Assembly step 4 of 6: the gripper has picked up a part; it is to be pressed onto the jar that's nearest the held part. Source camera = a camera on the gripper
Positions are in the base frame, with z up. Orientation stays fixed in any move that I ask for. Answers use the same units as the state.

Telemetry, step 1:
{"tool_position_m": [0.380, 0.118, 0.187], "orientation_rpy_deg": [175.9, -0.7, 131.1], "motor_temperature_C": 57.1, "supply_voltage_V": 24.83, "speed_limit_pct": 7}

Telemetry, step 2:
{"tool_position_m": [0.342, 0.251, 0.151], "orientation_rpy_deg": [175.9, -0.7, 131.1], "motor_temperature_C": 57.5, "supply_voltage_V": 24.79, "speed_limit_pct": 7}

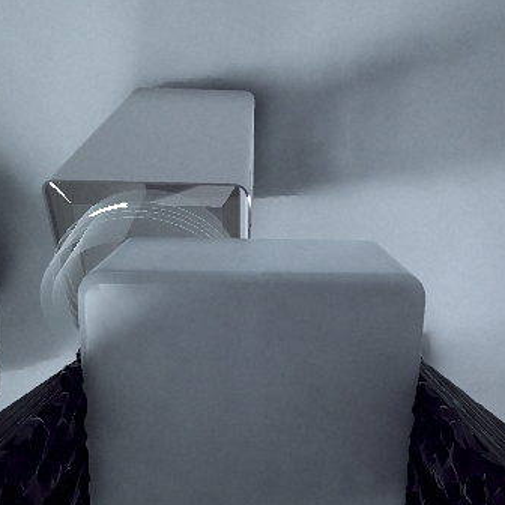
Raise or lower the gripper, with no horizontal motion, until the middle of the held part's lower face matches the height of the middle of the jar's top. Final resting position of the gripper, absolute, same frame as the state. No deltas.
[0.342, 0.251, 0.129]

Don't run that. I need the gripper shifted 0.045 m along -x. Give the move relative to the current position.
[-0.045, 0.000, 0.000]
